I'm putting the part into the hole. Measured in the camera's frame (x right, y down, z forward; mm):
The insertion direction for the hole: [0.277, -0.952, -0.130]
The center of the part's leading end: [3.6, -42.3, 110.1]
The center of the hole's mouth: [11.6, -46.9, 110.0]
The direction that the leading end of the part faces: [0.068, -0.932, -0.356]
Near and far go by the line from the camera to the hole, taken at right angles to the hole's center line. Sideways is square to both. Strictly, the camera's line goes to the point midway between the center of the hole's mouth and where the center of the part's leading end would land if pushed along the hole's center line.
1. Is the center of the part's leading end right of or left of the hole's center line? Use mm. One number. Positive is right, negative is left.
-6.4
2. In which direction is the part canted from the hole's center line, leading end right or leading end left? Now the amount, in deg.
12° left
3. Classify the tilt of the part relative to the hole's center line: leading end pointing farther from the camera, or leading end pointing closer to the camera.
closer
